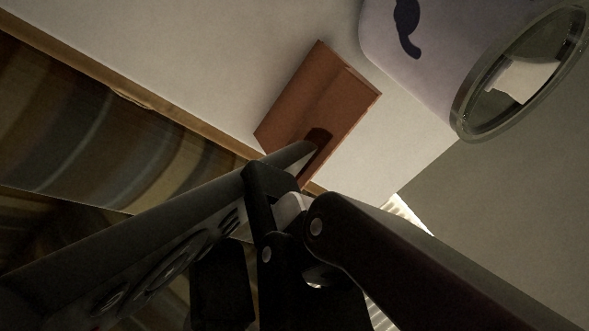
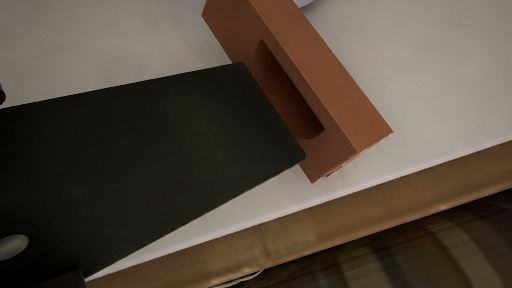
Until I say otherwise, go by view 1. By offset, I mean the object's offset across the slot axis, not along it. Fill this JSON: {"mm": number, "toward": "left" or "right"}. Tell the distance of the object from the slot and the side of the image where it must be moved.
{"mm": 4.0, "toward": "right"}
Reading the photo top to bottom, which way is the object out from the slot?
Toward the bottom
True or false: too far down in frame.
True
